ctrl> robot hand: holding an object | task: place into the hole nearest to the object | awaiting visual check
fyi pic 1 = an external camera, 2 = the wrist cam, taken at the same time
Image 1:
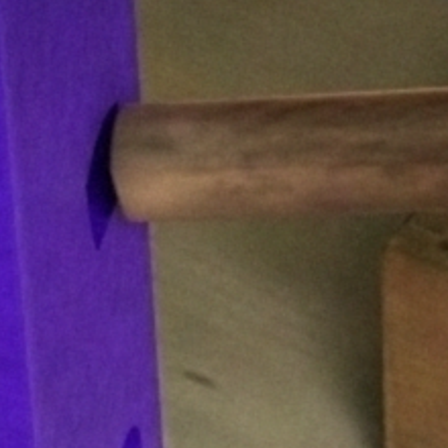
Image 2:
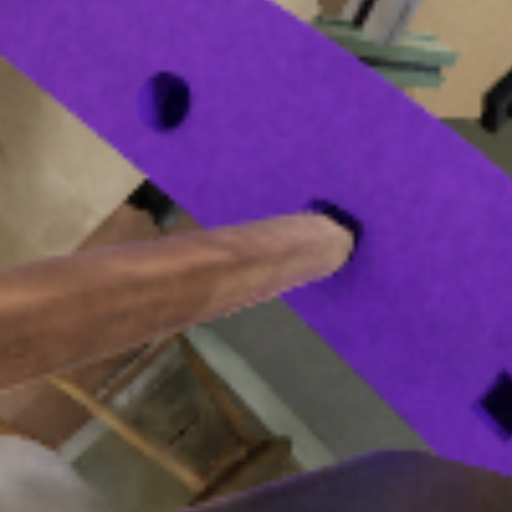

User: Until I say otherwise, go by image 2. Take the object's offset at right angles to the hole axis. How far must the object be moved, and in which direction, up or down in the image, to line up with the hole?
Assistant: 1.6 mm up

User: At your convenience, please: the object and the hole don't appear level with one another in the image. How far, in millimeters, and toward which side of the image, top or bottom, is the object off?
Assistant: Toward the bottom, 1.6 mm

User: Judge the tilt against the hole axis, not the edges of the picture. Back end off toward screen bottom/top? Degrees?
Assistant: Toward screen bottom, 8°

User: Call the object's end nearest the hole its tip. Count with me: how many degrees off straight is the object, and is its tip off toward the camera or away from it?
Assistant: 4 degrees, away from the camera.

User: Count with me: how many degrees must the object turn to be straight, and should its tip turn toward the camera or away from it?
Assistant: 4 degrees, toward the camera.

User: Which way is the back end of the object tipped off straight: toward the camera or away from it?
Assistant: The back end is tipped toward the camera.
